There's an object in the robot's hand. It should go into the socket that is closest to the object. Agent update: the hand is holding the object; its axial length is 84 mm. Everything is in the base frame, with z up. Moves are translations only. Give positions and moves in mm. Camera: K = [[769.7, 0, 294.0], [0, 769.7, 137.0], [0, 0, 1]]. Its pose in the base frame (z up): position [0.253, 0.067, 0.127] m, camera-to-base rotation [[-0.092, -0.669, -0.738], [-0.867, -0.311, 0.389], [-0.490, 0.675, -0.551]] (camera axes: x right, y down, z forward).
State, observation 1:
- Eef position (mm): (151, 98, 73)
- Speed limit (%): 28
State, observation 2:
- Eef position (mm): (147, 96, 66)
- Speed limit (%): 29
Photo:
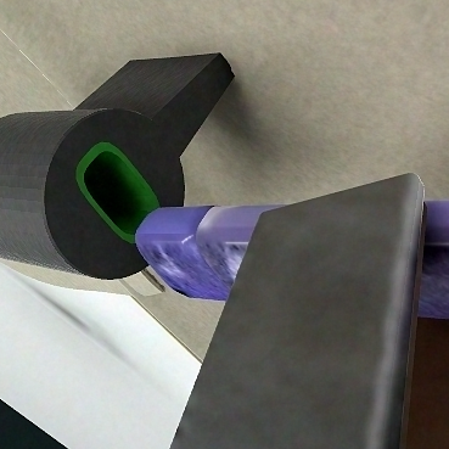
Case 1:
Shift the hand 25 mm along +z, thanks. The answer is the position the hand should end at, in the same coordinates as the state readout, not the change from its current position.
(147, 96, 91)

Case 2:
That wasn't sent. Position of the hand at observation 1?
(151, 98, 73)

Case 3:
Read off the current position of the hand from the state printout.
(147, 96, 66)
